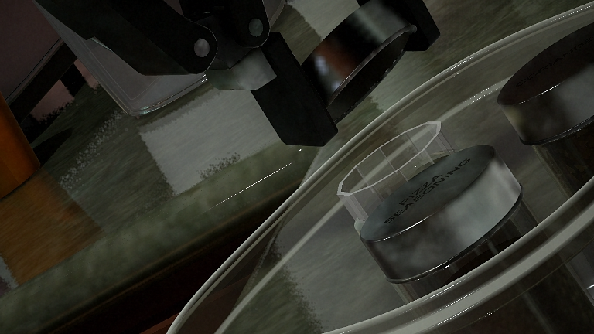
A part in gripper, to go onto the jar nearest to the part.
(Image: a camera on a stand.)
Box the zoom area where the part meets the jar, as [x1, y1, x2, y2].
[264, 0, 594, 330]
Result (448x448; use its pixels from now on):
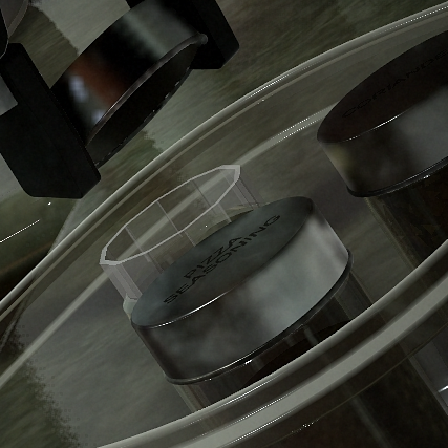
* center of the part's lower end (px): x=137, y=111
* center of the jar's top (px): x=169, y=214
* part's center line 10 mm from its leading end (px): x=105, y=80
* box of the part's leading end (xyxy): [66, 36, 208, 185]
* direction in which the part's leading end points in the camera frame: [0.71, 0.69, -0.16]

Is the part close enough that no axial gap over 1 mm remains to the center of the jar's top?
no
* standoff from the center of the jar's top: 22.5 mm
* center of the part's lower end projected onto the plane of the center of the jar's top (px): x=194, y=193
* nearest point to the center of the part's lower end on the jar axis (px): x=113, y=131

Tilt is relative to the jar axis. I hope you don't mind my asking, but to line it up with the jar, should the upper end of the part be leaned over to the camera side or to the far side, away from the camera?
Camera side

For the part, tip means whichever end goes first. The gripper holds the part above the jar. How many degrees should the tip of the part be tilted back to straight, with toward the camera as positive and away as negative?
-21°

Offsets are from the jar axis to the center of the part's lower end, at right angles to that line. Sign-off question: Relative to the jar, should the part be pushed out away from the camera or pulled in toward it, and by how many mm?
In toward the camera, 3.0 mm

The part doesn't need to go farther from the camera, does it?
No, it doesn't.

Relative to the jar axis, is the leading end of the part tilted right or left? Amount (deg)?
12° right

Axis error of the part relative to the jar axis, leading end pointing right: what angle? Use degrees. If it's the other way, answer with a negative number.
12
